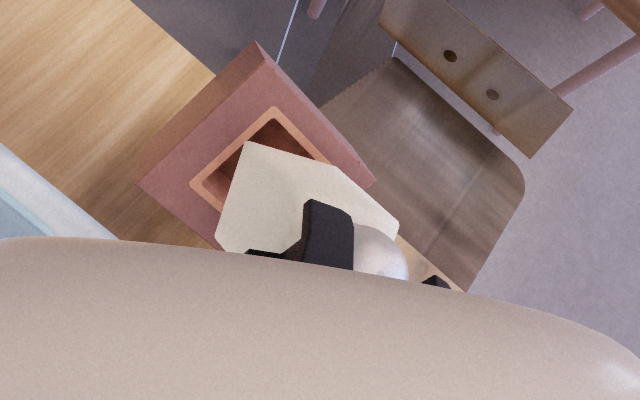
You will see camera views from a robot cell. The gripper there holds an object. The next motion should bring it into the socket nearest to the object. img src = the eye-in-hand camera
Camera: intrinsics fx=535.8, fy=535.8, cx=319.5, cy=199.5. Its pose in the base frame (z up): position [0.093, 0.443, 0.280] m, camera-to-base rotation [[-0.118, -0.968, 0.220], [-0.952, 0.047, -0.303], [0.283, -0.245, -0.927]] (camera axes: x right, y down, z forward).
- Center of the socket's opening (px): (270, 183)
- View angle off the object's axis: 23 deg

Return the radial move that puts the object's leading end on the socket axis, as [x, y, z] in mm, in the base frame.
[0.2, 0.2, 0.1]

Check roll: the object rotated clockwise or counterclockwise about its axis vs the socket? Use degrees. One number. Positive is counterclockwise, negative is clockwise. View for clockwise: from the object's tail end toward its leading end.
27

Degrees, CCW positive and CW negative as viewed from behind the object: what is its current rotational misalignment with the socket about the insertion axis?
27°

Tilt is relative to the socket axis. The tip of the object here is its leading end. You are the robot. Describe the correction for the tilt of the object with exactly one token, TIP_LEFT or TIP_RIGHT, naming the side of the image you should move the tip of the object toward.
TIP_RIGHT

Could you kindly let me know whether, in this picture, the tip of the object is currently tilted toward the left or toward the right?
The tip is tilted toward the left.
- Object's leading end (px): (275, 200)
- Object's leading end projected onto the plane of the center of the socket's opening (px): (271, 183)

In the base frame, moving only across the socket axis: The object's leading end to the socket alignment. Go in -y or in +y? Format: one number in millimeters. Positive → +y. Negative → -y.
0

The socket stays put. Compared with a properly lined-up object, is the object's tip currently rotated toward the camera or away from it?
The tip is rotated 6° away from the camera.

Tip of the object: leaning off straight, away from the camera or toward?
Away
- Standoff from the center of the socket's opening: 15 mm

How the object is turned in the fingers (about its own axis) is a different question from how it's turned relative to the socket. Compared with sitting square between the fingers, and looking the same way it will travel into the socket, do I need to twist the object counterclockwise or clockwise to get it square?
clockwise

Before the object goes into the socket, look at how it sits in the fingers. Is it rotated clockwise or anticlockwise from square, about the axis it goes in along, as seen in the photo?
It's rotated anticlockwise from square.

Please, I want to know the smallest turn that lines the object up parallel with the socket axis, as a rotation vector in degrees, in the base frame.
[-7, -9, -5]
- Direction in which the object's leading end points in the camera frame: [-0.35, -0.28, 0.89]
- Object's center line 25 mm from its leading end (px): (298, 223)
